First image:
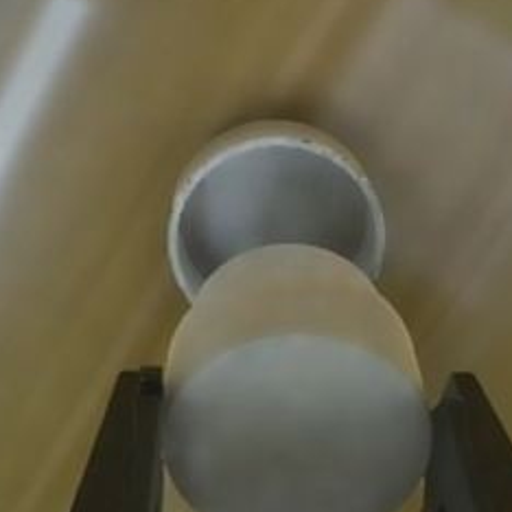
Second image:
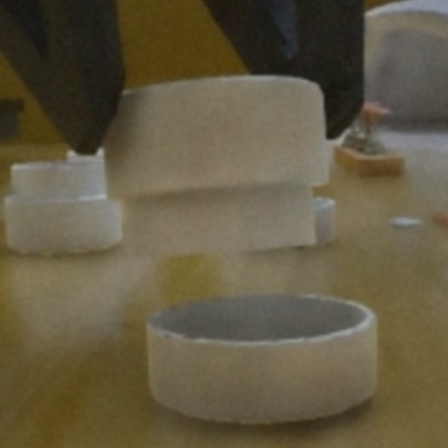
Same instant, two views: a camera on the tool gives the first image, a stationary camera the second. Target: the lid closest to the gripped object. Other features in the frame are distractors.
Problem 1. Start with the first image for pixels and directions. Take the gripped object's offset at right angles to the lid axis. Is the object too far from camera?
Yes
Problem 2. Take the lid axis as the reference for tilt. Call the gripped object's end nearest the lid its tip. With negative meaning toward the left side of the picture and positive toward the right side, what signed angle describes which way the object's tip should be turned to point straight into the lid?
-2°
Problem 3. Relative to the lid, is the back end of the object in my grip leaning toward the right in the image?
No
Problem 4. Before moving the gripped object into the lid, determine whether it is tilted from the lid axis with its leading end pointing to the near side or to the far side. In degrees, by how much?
8° to the near side
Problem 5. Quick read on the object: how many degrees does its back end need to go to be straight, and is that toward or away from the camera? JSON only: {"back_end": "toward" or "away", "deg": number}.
{"back_end": "toward", "deg": 8}
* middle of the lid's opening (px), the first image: (276, 242)
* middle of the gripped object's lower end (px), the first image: (287, 328)
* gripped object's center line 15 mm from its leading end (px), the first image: (292, 398)
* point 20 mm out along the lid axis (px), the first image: (285, 302)
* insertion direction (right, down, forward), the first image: [-0.01, -0.24, 0.97]
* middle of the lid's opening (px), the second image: (260, 316)
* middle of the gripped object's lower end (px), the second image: (221, 250)
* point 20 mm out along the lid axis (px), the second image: (256, 180)
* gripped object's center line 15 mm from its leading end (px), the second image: (214, 152)
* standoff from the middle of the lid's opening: 8.7 mm
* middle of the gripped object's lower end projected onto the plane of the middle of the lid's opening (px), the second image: (223, 305)
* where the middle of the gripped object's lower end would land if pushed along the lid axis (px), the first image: (283, 301)
